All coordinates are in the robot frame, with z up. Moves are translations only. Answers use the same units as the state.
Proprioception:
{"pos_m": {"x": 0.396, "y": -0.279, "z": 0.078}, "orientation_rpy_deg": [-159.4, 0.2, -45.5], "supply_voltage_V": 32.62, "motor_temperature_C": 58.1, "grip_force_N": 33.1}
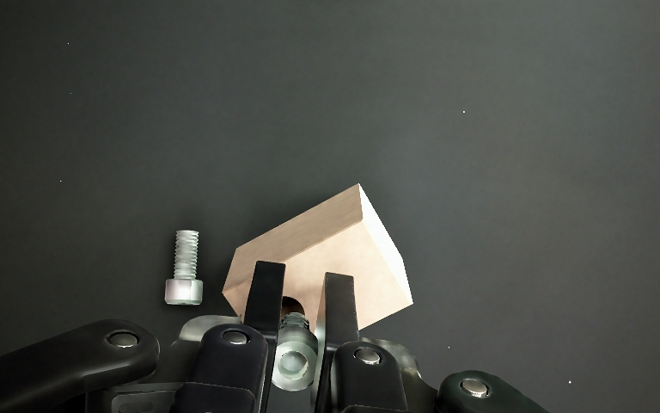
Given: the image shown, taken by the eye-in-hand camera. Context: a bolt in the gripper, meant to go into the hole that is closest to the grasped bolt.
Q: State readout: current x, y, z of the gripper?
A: {"x": 0.396, "y": -0.279, "z": 0.078}
